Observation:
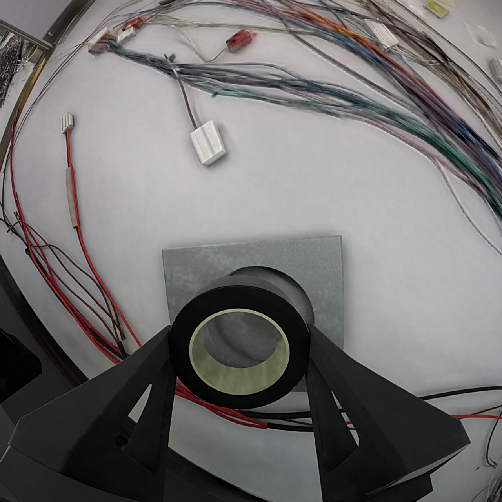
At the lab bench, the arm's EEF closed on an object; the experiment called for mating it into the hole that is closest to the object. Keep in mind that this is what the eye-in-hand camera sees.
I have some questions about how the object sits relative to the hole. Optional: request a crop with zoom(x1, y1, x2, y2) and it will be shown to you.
zoom(170, 170, 390, 390)
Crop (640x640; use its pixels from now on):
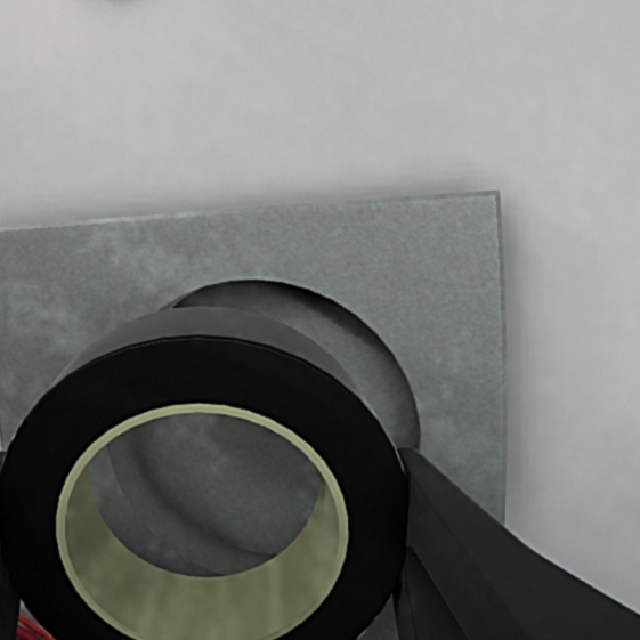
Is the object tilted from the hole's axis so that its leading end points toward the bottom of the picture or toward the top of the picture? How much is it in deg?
1° up
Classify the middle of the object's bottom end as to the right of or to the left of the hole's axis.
Left
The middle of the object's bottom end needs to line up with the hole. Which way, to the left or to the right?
Right
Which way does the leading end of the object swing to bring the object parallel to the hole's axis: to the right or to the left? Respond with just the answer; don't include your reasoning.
Right
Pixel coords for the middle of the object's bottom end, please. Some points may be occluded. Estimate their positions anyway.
[204, 479]
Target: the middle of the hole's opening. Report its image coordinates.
[255, 441]
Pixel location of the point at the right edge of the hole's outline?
[420, 451]
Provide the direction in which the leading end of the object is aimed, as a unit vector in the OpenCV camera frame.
[-0.02, -0.08, 1.00]
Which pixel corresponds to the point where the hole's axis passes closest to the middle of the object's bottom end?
[226, 482]
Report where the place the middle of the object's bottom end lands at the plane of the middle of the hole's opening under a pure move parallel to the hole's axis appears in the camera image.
[236, 439]
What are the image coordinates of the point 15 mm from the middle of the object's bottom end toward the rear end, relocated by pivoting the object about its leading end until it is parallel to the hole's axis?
[174, 517]
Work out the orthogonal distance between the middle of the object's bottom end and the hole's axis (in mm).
3.6
